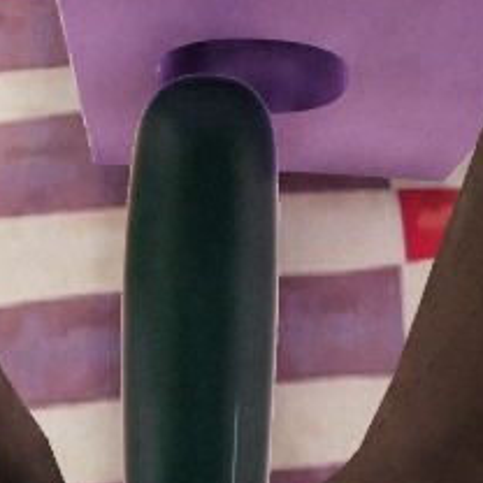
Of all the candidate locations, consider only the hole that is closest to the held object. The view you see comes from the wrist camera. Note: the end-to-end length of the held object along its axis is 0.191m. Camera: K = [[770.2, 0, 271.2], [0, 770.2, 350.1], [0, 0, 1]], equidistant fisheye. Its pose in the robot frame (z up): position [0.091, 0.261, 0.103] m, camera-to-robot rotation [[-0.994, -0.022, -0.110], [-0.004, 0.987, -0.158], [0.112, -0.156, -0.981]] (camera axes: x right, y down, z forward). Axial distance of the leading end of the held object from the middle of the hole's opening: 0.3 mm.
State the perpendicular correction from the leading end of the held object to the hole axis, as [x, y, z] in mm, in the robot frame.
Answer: [-4.8, 0.0, 0.6]
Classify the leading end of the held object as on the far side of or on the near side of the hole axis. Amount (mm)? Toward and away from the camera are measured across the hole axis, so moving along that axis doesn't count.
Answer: 0 mm
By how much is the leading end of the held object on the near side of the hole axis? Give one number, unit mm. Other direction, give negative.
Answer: 0
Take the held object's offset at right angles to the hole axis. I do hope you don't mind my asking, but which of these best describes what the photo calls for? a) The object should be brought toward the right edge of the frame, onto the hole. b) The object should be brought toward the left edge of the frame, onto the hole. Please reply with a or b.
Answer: a
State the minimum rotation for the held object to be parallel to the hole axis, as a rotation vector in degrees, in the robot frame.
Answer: [0, 0, 0]
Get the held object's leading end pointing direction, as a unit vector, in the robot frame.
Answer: [-0.01, -1.00, 0.00]
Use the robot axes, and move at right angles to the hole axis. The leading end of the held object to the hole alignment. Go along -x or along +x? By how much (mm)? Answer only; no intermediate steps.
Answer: -x, 5 mm
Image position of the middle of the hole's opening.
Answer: [253, 78]
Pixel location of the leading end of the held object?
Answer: [208, 81]
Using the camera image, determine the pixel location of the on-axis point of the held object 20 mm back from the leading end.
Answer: [201, 255]
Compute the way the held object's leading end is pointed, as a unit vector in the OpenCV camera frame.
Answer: [0.01, -0.99, 0.16]
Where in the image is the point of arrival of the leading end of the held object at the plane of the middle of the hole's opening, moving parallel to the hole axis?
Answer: [208, 79]
